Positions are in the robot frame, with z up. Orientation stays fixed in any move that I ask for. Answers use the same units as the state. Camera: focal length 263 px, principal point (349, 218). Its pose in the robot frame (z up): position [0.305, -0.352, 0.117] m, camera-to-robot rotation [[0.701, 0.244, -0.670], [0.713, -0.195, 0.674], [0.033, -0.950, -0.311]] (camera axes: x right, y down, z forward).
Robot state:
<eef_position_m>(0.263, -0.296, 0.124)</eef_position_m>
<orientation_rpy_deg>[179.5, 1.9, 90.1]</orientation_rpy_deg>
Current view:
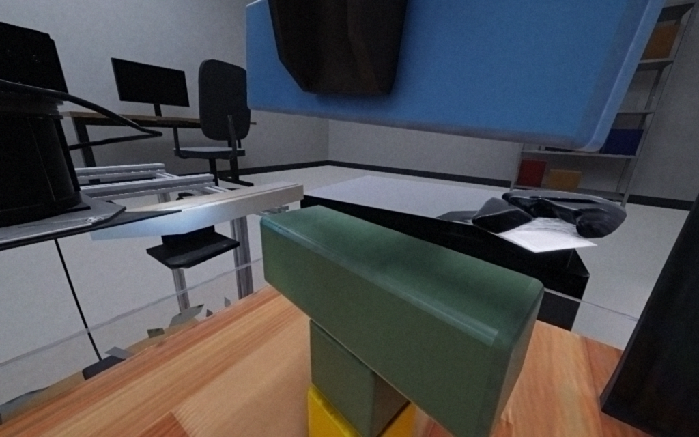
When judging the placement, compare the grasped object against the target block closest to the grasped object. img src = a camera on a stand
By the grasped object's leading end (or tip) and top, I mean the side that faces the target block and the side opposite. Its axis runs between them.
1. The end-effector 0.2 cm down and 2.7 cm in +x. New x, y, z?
(0.290, -0.296, 0.122)
